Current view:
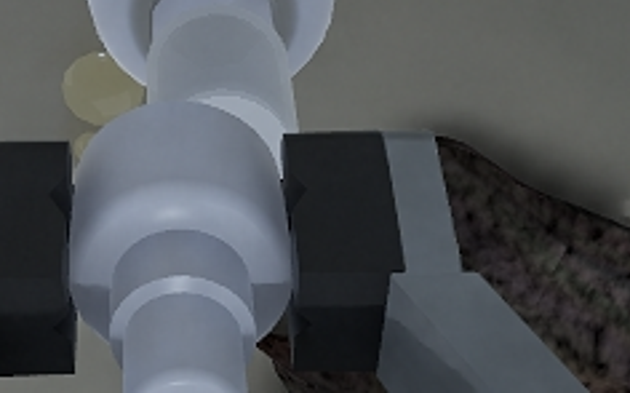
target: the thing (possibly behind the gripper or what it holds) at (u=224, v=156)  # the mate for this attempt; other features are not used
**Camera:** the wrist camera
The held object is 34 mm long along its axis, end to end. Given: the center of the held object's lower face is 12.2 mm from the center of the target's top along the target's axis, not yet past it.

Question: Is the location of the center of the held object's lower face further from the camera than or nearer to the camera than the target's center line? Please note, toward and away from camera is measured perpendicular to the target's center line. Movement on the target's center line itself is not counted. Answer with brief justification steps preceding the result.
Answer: Leading end at (177, 191), target at (224, 156)
Gap along the axis ≈ 12.2 mm
Pushed straight on, it lands at (176, 134)
Its miss has a component of 23.6 px nearer to the camera
Scale that way ≈ 7.84 px/mm
Offset = 23.6 / 7.84 = 3.0 mm
So: nearer
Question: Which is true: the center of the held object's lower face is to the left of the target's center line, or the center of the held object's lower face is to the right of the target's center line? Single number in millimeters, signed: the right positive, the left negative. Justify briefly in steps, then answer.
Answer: Leading end at (177, 191), target at (224, 156)
Gap along the axis ≈ 12.2 mm
Pushed straight on, it lands at (176, 134)
Its miss has a component of 47.0 px to the left
Scale that way ≈ 8.83 px/mm
Offset = 47.0 / 8.83 = 5.3 mm
So: -5.3
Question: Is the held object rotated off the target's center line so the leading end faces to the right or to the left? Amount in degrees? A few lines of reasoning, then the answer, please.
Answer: Leading end at (177, 191)
20 mm back along its center line: (181, 315)
If it were straight, that would be at (179, 306)
The difference has a component of 2.4 px to the right
At about 10.87 px/mm, that's 2.4 / 10.87 = 0.2 mm
Its back end leans asin(0.2 / 20) = 1° that way, so its leading end points to the left
So: 1° left
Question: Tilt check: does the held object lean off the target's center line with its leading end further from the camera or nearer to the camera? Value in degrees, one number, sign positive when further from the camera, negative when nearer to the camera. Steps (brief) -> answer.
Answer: If it were straight, the held object would be seen about 31° from end-on
It's seen about 34° from end-on
Its back end leans 34 - 31 = 3° further from the camera, so its leading end points nearer to the camera
So: -3
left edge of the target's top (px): (151, 158)
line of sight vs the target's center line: 30°
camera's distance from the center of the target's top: 16.7 cm
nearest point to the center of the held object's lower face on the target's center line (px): (228, 214)
